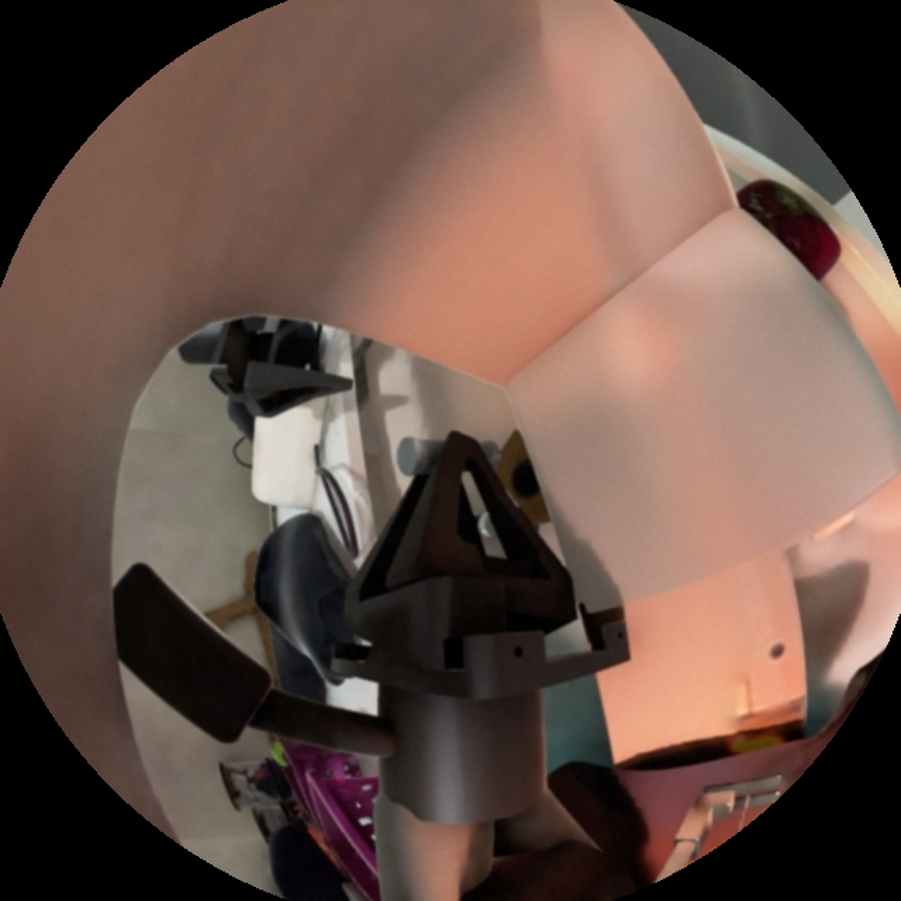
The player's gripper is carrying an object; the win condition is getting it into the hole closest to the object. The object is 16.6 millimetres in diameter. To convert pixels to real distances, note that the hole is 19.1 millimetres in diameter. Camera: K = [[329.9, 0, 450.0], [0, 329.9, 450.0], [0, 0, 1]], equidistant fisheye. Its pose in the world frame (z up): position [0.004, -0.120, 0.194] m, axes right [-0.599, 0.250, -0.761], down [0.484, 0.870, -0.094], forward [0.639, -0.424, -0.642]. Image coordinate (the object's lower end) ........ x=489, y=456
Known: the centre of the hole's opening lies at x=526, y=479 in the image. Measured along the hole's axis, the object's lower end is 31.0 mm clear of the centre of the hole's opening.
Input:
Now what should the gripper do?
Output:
Tilt the object's tail end 5° toward the top of the picture, pivoting on its leading end. Move the object 10.6 mm toward the bottom of the picture and 2.0 mm toward the viewer. Then slide it straight in.
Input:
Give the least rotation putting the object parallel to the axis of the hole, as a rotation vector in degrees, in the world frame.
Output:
[4, -2, 0]
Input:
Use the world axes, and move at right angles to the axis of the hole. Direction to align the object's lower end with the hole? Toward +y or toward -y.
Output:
+y
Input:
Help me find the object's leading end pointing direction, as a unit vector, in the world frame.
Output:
[-0.03, -0.08, -1.00]
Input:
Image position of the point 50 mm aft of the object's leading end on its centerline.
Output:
x=406, y=456
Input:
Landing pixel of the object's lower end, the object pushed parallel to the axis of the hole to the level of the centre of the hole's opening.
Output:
x=525, y=460
